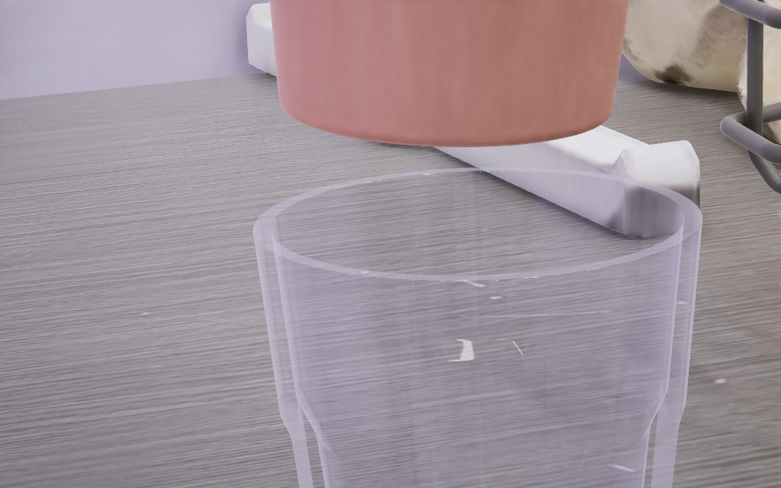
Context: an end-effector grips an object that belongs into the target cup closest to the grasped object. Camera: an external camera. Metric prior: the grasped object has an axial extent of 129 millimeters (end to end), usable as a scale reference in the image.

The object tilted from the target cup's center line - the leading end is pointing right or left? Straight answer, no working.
Left

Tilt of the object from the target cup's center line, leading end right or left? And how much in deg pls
Left, 3°

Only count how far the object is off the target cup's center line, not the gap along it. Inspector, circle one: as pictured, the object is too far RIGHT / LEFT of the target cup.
Left

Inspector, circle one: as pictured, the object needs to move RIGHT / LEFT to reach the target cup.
Right
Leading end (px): (445, 116)
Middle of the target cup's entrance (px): (476, 218)
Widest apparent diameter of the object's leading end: 325 px
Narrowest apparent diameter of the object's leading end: 68 px
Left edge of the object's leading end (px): (283, 112)
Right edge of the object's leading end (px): (608, 120)
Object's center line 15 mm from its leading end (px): (447, 35)
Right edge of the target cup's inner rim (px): (684, 212)
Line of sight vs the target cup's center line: 76°
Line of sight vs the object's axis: 78°
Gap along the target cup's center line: 20.0 mm
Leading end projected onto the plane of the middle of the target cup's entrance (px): (449, 221)
